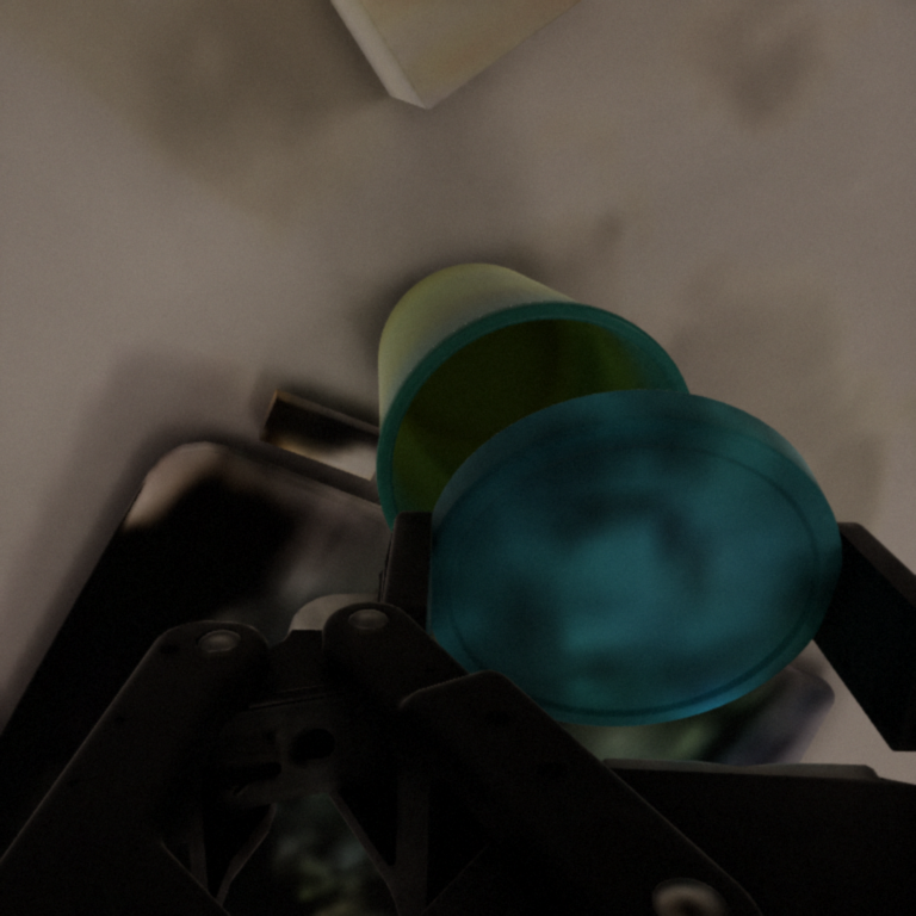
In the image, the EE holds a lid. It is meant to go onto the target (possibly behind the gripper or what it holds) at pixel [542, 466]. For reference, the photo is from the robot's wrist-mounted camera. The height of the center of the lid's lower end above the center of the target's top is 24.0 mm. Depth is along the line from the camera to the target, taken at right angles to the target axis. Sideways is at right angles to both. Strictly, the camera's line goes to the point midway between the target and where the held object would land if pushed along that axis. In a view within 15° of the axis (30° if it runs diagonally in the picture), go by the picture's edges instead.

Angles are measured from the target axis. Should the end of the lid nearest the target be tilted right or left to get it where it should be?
left
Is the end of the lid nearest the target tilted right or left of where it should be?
right
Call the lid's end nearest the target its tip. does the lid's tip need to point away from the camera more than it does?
yes
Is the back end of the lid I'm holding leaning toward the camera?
No.
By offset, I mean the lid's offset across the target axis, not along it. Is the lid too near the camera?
No
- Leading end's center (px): [622, 558]
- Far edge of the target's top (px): [616, 578]
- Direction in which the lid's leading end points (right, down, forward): [0.01, -0.57, 0.82]
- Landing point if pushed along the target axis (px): [582, 499]
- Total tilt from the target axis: 16 degrees
